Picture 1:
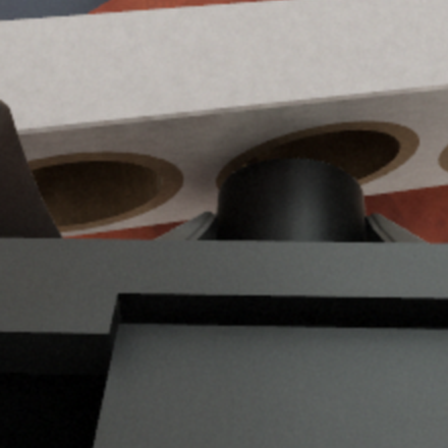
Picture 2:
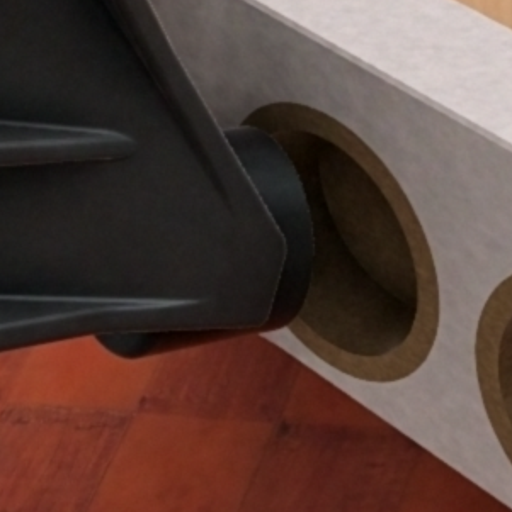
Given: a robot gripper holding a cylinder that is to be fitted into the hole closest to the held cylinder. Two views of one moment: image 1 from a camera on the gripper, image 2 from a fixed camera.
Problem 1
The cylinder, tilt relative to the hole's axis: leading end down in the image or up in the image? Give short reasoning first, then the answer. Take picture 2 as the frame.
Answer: Leading end at (259, 228)
10 mm back along its center line: (197, 238)
If it were straight, that would be at (205, 257)
The difference has a component of 20.5 px up in the image
At about 7.31 px/mm, that's 20.5 / 7.31 = 2.8 mm
Its back end leans asin(2.8 / 10) = 16° that way, so its leading end points down in the image
Final answer: down

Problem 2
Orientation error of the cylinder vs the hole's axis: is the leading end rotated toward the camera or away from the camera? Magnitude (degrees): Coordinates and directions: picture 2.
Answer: toward, 2°

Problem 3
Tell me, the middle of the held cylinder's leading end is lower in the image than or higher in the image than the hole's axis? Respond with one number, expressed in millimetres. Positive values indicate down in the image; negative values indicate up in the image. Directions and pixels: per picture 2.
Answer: -6.6

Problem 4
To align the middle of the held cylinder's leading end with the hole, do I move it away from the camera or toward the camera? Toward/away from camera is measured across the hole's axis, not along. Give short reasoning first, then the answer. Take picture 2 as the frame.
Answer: Picture 2: leading end at (259, 228), hole at (328, 244)
Picture 1: leading end at (290, 197), hole at (318, 165)
Let g be the gap along the axis, d the offset away from picture 2's camera, and s the offset downward in picture 2
s ≈ -6.6 mm
In picture 2 it looks 7.2 mm out along the axis: 0.83 g + 0.56 d + 0.01 s = 7.2
In picture 1 it looks -6.7 mm across the axis (right is positive): -0.87 d + 0.5 s = -6.7
Solving: g = 6.1 mm, d = 3.9 mm
Final answer: toward
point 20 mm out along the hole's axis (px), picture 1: (341, 270)
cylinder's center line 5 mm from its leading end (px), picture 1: (290, 221)
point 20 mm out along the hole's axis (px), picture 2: (220, 304)
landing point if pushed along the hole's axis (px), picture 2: (291, 210)
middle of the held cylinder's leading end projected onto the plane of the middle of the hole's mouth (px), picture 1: (284, 166)
